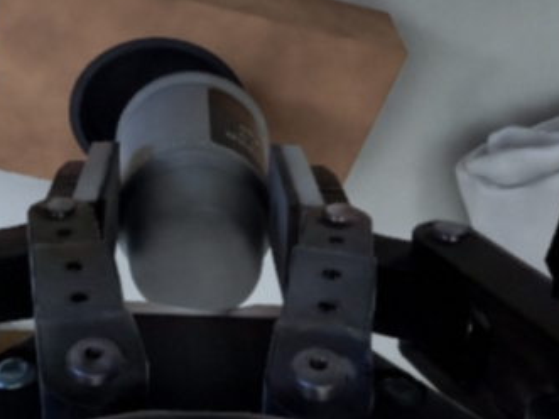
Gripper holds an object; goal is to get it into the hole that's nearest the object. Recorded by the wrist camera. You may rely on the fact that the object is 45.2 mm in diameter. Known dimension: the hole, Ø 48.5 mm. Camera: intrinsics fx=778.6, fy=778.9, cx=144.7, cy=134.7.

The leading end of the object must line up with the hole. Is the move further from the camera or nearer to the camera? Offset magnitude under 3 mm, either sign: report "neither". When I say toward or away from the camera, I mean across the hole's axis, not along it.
nearer
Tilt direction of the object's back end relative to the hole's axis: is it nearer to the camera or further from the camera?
nearer
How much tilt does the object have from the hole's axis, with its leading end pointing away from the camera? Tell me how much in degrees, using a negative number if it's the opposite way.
13
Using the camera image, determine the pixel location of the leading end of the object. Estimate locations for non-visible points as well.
(191,142)
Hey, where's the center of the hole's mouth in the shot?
(158,117)
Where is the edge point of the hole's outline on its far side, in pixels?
(157,180)
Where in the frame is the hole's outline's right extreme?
(238,119)
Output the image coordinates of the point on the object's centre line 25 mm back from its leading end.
(192,177)
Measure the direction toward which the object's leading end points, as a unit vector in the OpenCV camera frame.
[0.04, -0.37, 0.93]
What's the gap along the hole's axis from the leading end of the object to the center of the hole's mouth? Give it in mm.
6 mm
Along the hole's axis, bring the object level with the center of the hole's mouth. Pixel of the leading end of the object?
(191,130)
